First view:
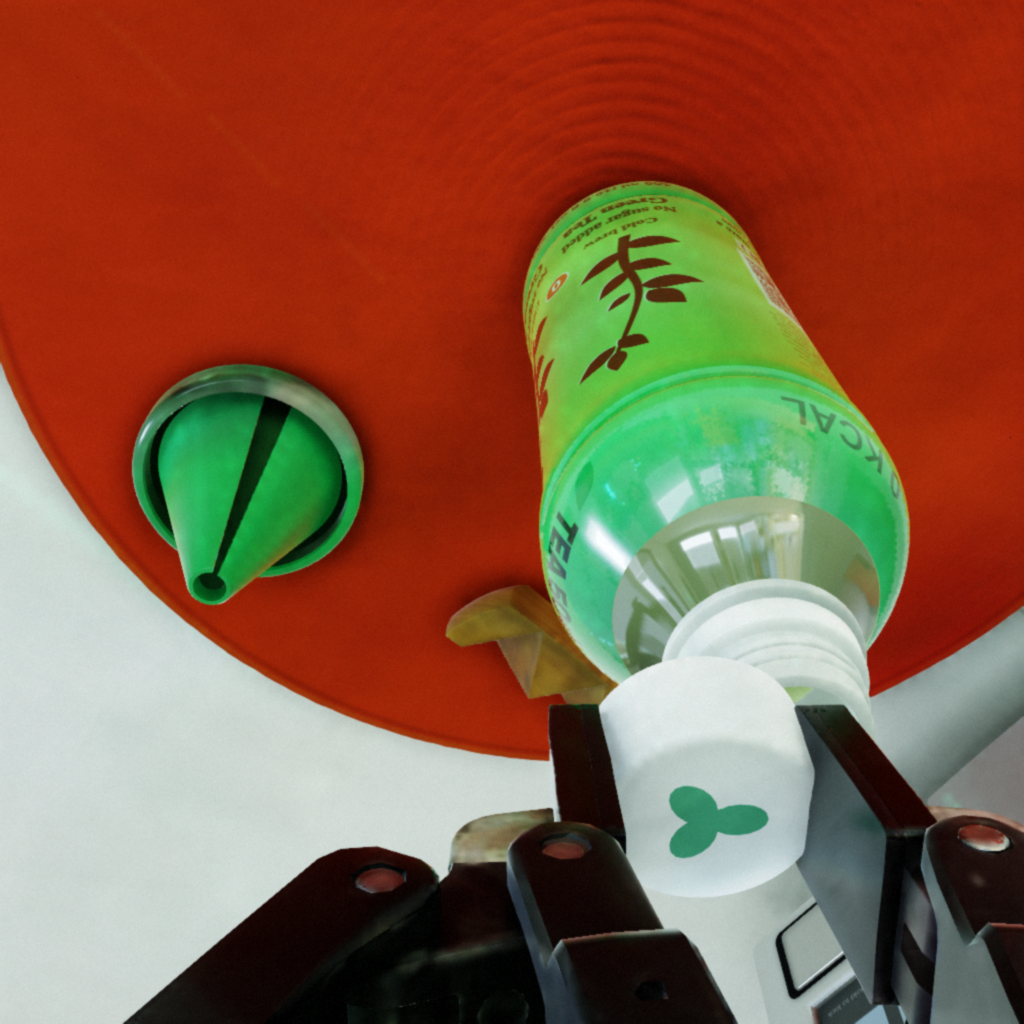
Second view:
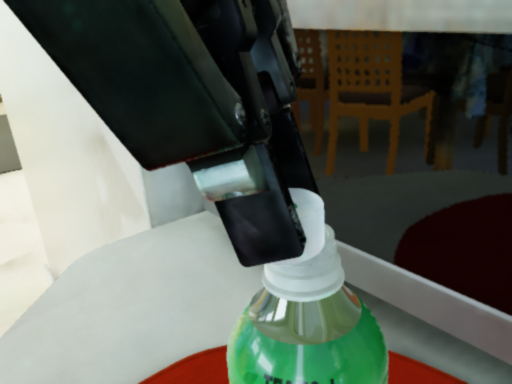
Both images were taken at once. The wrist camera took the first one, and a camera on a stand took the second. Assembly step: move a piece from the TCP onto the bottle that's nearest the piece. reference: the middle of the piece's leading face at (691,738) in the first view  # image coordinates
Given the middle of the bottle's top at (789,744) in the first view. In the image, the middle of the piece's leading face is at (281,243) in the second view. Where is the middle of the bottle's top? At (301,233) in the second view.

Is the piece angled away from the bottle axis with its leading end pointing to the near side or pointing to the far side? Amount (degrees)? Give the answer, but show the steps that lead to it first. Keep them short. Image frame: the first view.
If it were straight, the piece would be seen about 41° from end-on
It's seen about 42° from end-on
Its tail end leans 42 - 41 = 1° to the far side, so its leading end points to the near side
So: near side, 1°

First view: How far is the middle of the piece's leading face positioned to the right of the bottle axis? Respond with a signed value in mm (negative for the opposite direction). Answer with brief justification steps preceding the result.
Leading end at (691,738), bottle at (789,744)
Gap along the axis ≈ 3.6 mm
Pushed straight on, it lands at (688,722)
Its miss has a component of 91.1 px left
Scale that way ≈ 6.91 px/mm
Offset = 91.1 / 6.91 = 13.2 mm
So: -13.2

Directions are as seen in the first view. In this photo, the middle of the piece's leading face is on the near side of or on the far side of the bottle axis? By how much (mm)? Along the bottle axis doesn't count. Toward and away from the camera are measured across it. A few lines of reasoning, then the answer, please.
The first view: leading end at (691,738), bottle at (789,744)
The second view: leading end at (281,243), bottle at (301,233)
Let g be the gap along the axis, d the offset away from the first view's camera, and s the offset to the right in the first view
s ≈ -13.2 mm
In the first view it looks -4.6 mm out along the axis: 0.67 g + 0.74 d + 0.04 s = -4.6
In the second view it looks -7.2 mm across the axis (right is positive): 0.99 d - 0.12 s = -7.2
Solving: g = 3.7 mm, d = -8.9 mm
So: near side, 8.9 mm
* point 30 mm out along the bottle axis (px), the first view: (841,902)
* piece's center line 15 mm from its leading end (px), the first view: (709,814)
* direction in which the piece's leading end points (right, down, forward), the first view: [-0.02, -0.51, 0.86]
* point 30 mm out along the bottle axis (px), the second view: (298,159)
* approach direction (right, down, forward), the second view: [0.07, 0.92, 0.39]
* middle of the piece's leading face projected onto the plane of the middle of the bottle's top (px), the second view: (281,252)

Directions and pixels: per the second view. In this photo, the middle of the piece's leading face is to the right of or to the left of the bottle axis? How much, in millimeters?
left, 7.5 mm

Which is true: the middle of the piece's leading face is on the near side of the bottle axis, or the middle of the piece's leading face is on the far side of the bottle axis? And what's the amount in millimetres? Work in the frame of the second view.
near side, 14.0 mm

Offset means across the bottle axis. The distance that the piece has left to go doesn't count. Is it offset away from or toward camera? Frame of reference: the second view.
Toward
